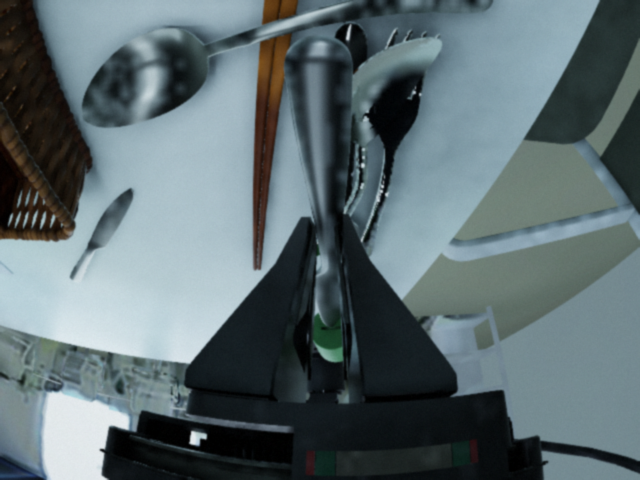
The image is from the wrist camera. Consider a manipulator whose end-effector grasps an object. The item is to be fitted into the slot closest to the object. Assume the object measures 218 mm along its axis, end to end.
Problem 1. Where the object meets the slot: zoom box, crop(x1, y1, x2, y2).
crop(270, 280, 370, 380)
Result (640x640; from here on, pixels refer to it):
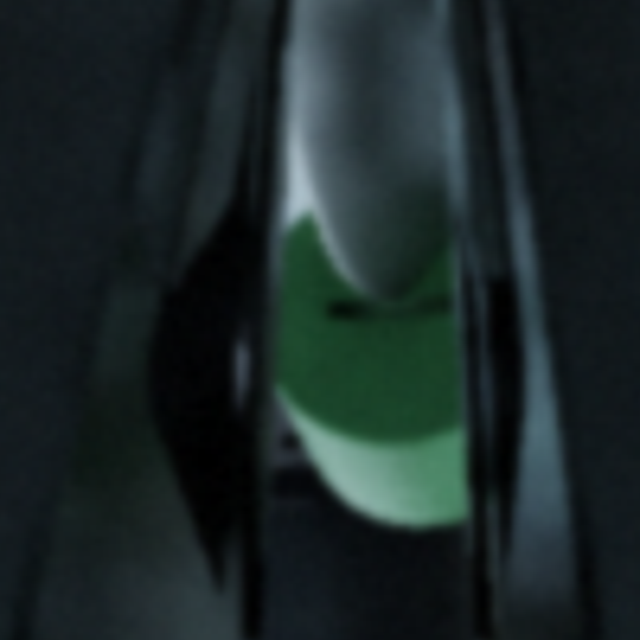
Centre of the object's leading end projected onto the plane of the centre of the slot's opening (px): [393, 307]

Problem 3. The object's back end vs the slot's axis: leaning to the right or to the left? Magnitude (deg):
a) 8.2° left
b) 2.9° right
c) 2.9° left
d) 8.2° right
b

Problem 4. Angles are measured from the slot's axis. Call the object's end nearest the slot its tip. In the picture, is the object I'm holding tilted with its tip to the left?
Yes
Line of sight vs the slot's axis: 18.2°
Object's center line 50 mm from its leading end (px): [380, 167]

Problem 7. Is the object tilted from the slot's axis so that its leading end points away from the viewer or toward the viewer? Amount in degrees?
Away, 2.8°

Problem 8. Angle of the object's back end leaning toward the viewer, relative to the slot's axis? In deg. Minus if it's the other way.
2.8

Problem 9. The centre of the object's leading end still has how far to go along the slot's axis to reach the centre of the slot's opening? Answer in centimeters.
Unclear from this far: probably 0.00 to 1.40 cm. A closer look would help.
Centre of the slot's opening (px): [395, 308]
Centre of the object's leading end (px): [391, 299]
